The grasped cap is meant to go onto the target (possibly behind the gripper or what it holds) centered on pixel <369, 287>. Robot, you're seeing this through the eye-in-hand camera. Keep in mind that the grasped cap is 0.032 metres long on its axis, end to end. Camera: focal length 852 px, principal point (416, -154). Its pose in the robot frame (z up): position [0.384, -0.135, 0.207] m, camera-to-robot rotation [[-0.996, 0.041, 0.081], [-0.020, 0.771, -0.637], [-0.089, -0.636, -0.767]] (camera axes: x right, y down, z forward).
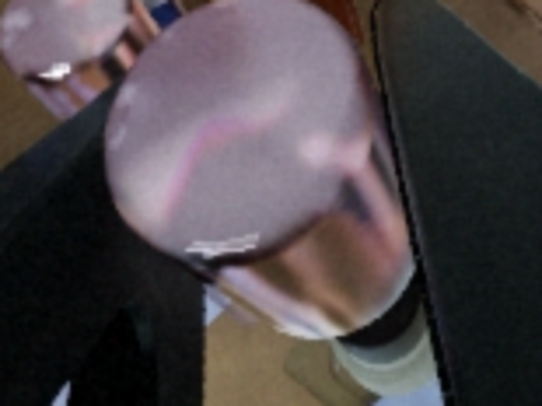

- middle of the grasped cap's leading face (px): (326, 225)
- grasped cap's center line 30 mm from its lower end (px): (233, 111)
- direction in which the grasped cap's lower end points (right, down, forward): [0.13, 0.61, 0.78]
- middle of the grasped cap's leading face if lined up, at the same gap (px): (335, 224)
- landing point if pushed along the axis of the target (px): (362, 288)
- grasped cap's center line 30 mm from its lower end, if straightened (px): (252, 96)

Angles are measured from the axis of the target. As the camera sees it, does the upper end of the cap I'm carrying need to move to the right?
Yes

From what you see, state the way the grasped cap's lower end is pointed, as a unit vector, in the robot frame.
[-0.04, -0.03, -1.00]

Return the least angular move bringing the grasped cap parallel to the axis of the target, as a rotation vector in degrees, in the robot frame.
[2, -2, 0]
